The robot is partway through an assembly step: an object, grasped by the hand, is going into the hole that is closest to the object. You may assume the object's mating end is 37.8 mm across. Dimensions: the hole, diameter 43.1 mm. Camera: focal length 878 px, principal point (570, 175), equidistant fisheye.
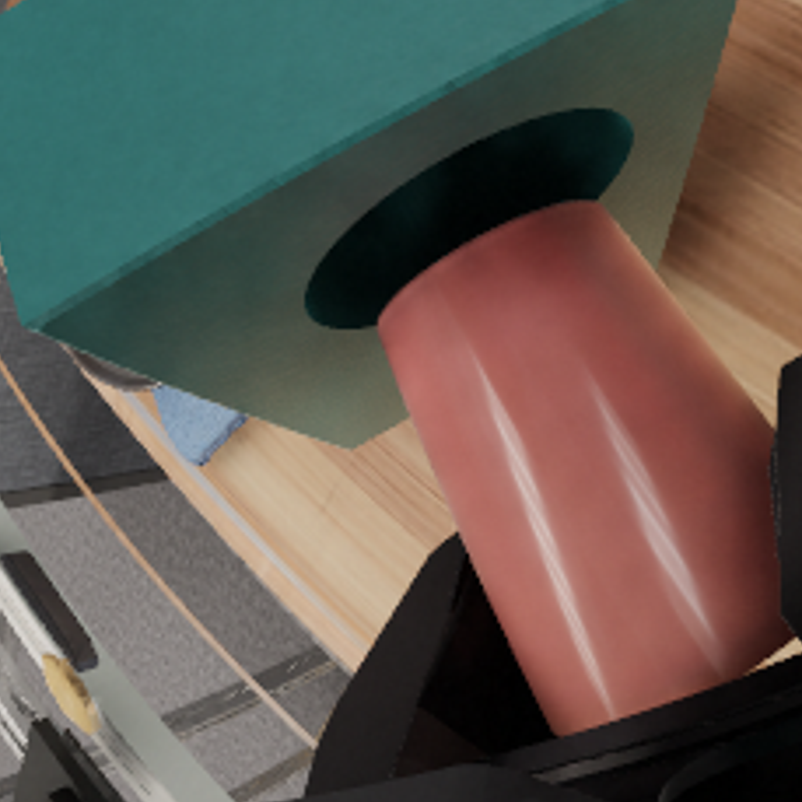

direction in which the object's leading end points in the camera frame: [-0.49, -0.81, 0.31]

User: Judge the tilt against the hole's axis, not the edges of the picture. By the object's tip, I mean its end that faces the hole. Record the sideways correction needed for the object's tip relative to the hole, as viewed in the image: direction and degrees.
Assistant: Left, 2°

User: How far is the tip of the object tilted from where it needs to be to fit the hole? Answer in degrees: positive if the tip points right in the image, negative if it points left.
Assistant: +2°
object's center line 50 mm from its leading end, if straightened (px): (707, 615)
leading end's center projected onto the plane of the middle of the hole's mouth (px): (483, 256)
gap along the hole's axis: 2.3 mm

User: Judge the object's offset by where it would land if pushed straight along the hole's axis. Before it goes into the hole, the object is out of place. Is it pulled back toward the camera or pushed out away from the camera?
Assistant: Pushed out
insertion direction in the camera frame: [-0.52, -0.79, 0.33]
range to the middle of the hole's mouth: 10.1 cm
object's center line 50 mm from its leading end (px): (696, 620)
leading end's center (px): (491, 271)
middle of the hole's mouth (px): (475, 229)

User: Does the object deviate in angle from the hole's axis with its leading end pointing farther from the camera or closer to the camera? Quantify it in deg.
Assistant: closer, 1°

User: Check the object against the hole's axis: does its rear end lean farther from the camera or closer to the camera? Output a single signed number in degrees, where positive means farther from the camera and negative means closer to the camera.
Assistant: +1
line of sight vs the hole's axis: 71°
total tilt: 2°
